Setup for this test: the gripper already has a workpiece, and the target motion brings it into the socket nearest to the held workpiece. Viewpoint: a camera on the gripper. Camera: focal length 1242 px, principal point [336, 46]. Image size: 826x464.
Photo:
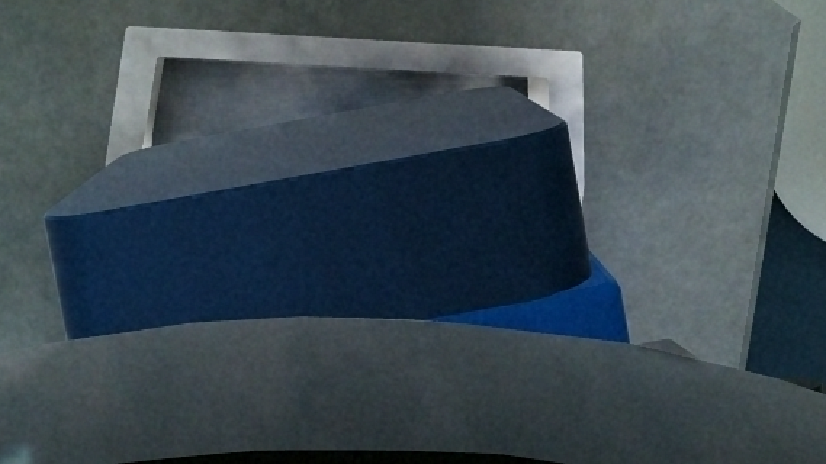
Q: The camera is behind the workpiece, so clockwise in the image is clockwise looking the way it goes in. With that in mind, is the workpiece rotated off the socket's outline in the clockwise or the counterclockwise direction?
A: It's rotated off in the counterclockwise direction.
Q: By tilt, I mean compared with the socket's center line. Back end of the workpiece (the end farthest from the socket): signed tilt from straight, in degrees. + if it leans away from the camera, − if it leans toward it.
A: -11°
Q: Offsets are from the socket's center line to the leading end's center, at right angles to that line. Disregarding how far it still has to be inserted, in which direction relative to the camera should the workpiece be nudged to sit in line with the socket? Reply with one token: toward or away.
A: toward
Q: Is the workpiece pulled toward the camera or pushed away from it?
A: pushed
